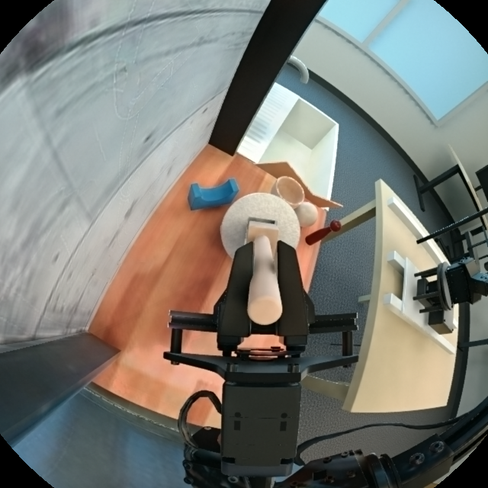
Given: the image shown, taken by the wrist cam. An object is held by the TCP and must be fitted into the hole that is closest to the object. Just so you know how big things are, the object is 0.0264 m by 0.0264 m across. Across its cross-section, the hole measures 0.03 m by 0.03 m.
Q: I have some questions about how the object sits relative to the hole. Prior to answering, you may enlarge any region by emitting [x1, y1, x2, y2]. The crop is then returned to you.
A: [190, 190, 290, 290]
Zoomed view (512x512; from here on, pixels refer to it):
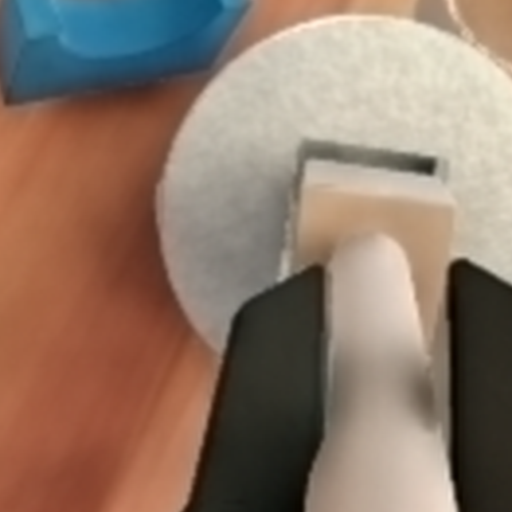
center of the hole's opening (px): (363,222)
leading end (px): (363,233)
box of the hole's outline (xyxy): [278, 137, 450, 305]
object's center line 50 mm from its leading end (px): (372,295)
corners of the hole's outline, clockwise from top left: (298,137), (450,159), (426,305), (278,285)
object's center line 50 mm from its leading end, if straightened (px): (373,299)
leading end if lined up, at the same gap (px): (364,224)
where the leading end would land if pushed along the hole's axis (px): (363,231)

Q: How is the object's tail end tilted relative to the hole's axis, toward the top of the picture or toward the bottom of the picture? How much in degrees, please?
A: up, 0.7°

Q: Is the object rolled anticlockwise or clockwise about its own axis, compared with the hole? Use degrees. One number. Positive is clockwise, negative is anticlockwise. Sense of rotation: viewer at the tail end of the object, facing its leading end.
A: 0.0

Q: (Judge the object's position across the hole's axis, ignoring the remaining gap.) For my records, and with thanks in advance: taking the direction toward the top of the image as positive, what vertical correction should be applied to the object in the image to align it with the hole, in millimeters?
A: +1.8 mm

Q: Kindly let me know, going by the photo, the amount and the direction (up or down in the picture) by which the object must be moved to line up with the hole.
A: Up, 1.8 mm

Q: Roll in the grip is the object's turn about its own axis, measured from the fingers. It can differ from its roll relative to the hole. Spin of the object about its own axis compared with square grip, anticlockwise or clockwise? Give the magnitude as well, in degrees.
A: clockwise, 7.9°

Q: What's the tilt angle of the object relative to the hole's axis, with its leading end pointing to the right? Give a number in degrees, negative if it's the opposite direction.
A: +0.2
